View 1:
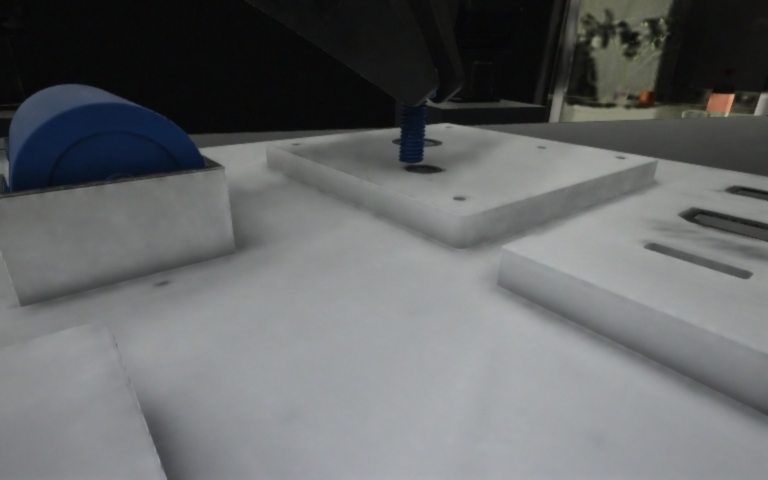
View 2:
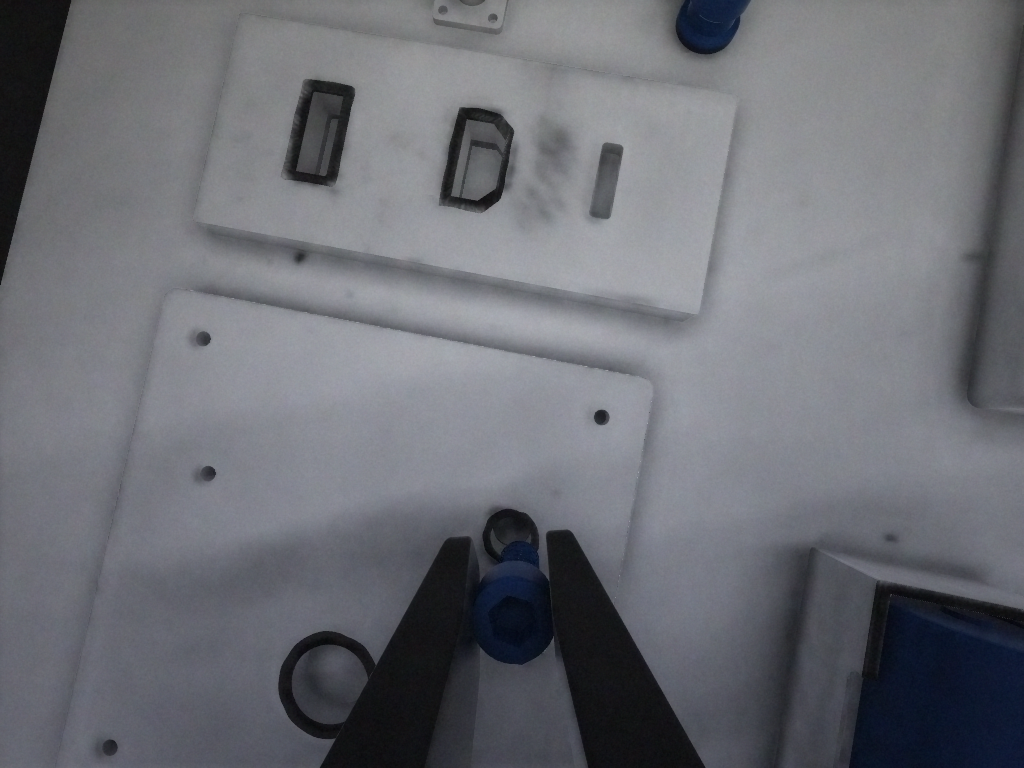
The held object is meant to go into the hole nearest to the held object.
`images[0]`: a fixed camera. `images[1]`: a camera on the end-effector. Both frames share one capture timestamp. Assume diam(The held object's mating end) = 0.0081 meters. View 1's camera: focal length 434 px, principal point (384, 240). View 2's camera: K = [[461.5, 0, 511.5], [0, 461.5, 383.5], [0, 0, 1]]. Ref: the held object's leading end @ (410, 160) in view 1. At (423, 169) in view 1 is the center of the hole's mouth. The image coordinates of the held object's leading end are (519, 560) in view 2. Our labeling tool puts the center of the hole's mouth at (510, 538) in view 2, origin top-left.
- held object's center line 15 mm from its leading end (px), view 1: (413, 113)
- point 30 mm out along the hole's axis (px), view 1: (428, 71)
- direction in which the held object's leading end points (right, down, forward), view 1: [-0.04, 0.92, 0.38]
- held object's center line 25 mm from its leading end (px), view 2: (513, 612)
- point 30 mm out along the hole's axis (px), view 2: (503, 595)
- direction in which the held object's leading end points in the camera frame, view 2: [0.05, 0.06, 1.00]
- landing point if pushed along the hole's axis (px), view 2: (519, 556)
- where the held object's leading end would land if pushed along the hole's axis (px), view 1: (410, 168)

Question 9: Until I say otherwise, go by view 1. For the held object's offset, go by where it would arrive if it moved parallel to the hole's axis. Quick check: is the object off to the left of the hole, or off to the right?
It's off to the left.

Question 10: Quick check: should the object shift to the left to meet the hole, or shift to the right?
It should shift to the right.

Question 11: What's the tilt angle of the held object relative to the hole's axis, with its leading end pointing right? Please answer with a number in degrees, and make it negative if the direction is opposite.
-1

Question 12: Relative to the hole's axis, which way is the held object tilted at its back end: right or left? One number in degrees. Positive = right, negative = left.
1

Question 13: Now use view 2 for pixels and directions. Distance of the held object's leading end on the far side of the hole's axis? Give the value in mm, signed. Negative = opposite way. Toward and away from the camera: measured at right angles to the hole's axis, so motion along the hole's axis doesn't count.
4

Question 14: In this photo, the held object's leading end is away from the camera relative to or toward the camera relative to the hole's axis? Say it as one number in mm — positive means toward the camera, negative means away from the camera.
-4
